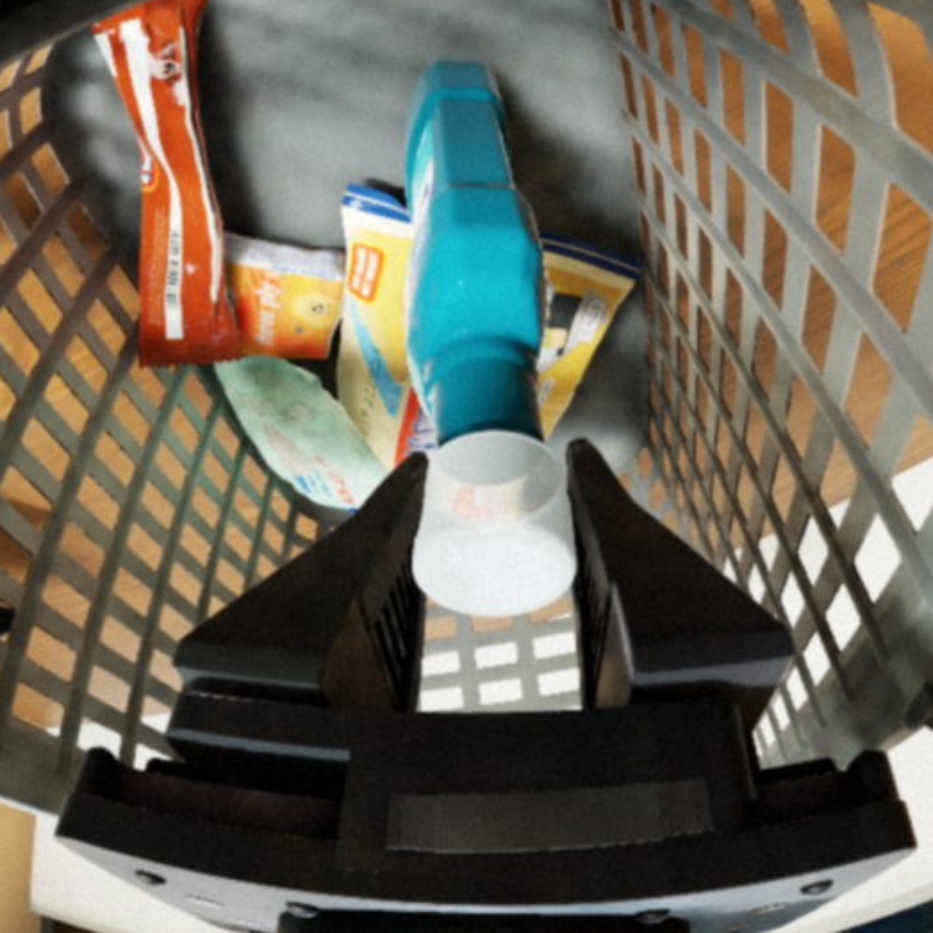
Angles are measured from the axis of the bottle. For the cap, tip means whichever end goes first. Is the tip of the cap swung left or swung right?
It's swung right.

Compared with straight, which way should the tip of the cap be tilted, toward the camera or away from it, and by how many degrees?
Toward the camera, 7°
